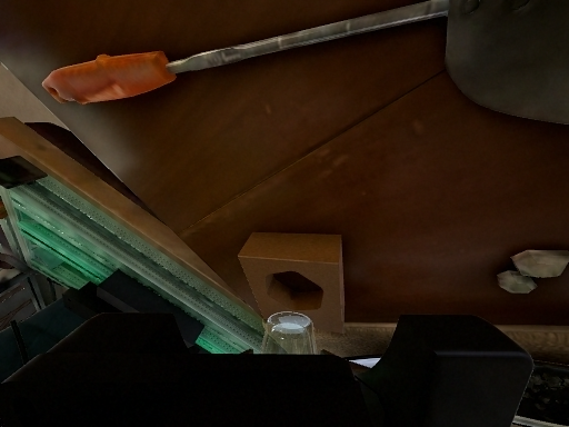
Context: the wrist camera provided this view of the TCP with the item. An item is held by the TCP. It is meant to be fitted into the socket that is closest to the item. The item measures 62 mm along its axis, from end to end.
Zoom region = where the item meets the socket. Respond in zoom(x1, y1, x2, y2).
zoom(210, 250, 340, 380)
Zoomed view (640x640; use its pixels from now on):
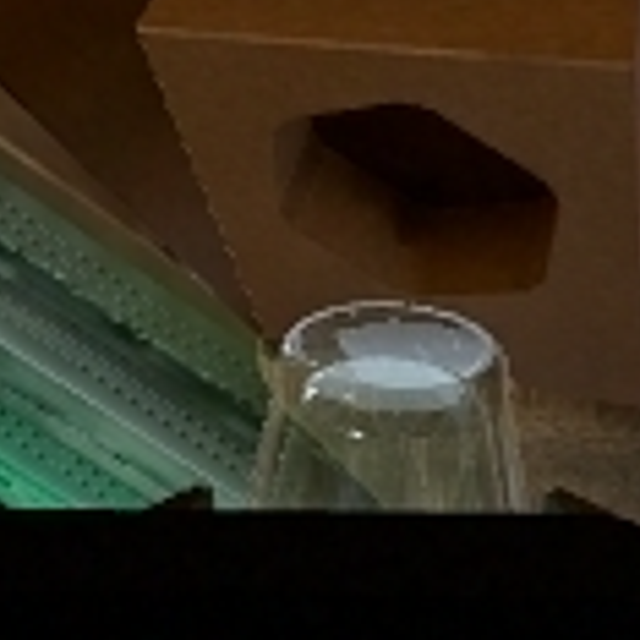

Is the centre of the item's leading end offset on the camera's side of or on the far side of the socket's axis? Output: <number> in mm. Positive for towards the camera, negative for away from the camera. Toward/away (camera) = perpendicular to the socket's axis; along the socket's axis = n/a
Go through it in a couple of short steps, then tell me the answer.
Leading end at (393, 349), socket at (409, 207)
Gap along the axis ≈ 5.2 mm
Pushed straight in, it lands at (401, 318)
Its miss has a component of 107.0 px away from the camera
Scale that way ≈ 3.5 px/mm
Offset = 107.0 / 3.5 = 30.6 mm
Answer: -30.6

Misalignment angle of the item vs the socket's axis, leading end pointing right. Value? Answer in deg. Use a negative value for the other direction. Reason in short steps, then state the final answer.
Leading end at (393, 349)
20 mm back along its center line: (387, 494)
If it were straight, that would be at (358, 483)
The difference has a component of 31.6 px right
At about 7.05 px/mm, that's 31.6 / 7.05 = 4.5 mm
Its back end leans asin(4.5 / 20) = 13° that way, so its leading end points left
Answer: -13

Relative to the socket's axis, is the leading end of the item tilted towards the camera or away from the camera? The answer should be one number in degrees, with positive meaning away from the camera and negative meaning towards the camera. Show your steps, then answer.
If it were straight, the item would be seen about 64° from end-on
It's seen about 68° from end-on
Its back end leans 68 - 64 = 4° away from the camera, so its leading end points towards the camera
Answer: -4

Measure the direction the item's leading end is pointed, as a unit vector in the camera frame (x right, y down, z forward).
[0.06, -0.64, 0.77]

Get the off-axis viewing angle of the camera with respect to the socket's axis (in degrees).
57

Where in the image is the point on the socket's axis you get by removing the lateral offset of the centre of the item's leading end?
(400, 239)

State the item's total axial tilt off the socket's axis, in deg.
13
